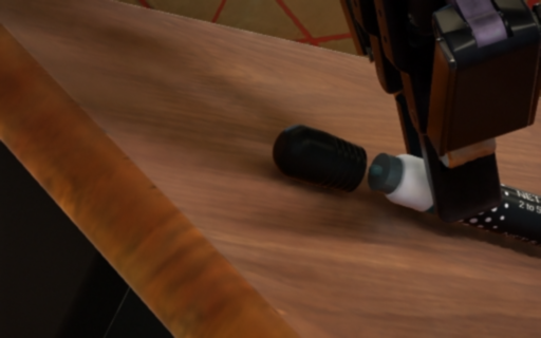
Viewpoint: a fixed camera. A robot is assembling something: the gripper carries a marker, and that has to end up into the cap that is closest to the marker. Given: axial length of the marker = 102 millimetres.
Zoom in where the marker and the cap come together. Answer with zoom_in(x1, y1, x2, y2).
zoom_in(320, 100, 440, 220)
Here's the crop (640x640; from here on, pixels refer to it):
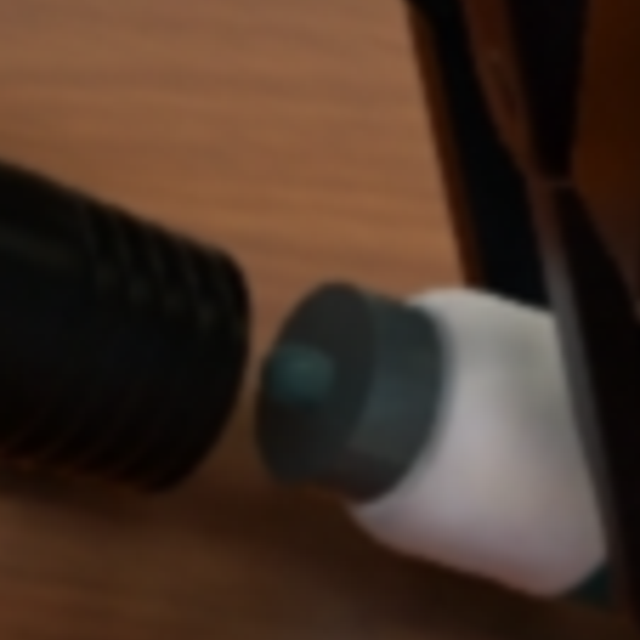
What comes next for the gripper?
Move the marker 2 mm down in the image. Then push it straight in.
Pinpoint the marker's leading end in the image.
[264, 367]
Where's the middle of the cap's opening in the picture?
[178, 371]
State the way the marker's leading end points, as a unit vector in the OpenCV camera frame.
[-0.84, -0.25, -0.48]
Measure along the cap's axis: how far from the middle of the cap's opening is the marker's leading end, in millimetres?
5 mm
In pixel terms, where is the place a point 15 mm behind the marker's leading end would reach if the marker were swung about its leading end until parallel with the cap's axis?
[465, 432]
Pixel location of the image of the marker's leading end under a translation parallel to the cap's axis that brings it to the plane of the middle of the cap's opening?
[190, 343]
